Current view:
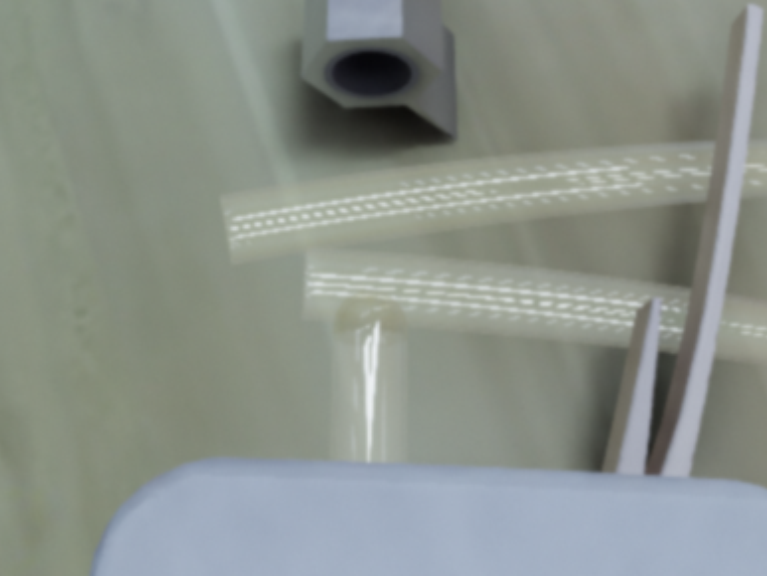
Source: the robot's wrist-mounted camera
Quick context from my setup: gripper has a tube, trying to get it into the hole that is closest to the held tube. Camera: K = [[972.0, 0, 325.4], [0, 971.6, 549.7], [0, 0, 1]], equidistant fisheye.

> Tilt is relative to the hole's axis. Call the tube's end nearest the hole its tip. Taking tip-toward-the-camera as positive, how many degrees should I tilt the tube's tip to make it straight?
-4 degrees
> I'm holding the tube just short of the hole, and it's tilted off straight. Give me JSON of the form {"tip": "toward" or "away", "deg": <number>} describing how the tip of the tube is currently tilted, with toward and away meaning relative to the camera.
{"tip": "toward", "deg": 4}
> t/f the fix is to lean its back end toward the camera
true
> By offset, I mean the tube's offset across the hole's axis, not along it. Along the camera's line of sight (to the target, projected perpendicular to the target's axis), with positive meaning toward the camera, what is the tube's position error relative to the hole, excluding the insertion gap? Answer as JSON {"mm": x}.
{"mm": -2.2}
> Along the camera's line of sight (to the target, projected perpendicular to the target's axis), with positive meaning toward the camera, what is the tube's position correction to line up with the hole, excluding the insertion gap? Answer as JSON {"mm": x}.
{"mm": 2.2}
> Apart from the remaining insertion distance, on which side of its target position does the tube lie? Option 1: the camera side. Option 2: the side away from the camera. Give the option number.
2
